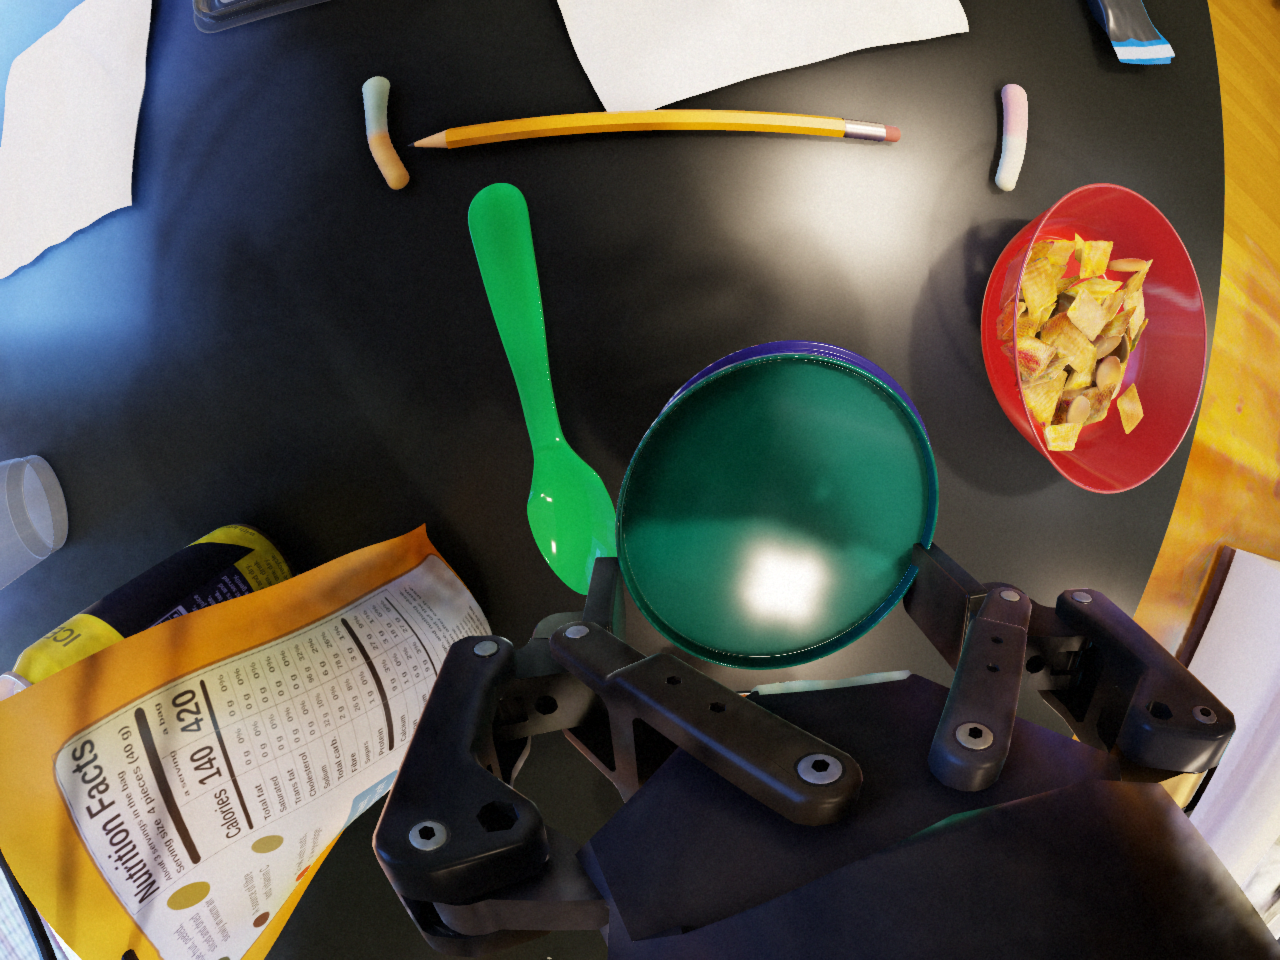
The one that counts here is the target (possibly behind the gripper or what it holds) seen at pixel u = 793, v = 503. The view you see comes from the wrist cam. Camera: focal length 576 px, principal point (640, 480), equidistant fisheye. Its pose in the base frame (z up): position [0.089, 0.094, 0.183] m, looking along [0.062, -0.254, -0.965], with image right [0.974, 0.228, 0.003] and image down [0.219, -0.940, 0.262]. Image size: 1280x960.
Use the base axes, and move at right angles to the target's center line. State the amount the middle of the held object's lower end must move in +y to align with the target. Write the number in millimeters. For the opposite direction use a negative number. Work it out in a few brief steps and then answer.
Move right ≈ 4.0 mm, along [0.97, 0.23, 0.00]
Move down in the image ≈ -2.8 mm, along [0.23, -0.97, 0.00]
y: 4.0 × 0.23 + -2.8 × -0.97 = 3.6 mm
So: 3.6
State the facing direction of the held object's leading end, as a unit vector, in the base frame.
[0.01, 0.02, -1.00]
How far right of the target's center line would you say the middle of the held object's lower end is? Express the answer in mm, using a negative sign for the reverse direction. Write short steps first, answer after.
Leading end at (782, 518), target at (793, 503)
Gap along the axis ≈ 3.8 mm
Pushed straight on, it lands at (778, 513)
Its miss has a component of 13.8 px left
Scale that way ≈ 3.47 px/mm
Offset = 13.8 / 3.47 = 4.0 mm
So: -4.0
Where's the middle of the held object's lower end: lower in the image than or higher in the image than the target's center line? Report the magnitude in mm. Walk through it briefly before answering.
Leading end at (782, 518), target at (793, 503)
Gap along the axis ≈ 3.8 mm
Pushed straight on, it lands at (778, 513)
Its miss has a component of 9.7 px down in the image
Scale that way ≈ 3.46 px/mm
Offset = 9.7 / 3.46 = 2.8 mm
So: lower, 2.8 mm
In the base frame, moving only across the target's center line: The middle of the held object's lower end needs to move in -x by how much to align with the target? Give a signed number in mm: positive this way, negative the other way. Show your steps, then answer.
Move right ≈ 4.0 mm, along [0.97, 0.23, 0.00]
Move down in the image ≈ -2.8 mm, along [0.23, -0.97, 0.00]
x: 4.0 × 0.97 + -2.8 × 0.23 = 3.2 mm
So: -3.2
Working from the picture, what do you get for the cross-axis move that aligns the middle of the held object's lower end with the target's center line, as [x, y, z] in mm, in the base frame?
[3.2, 3.7, 0.0]
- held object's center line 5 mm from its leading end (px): (786, 524)
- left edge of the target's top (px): (632, 504)
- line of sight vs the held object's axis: 24 deg
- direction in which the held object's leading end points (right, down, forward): [0.01, -0.28, 0.96]
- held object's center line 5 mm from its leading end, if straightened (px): (786, 524)
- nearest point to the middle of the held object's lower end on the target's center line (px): (796, 508)
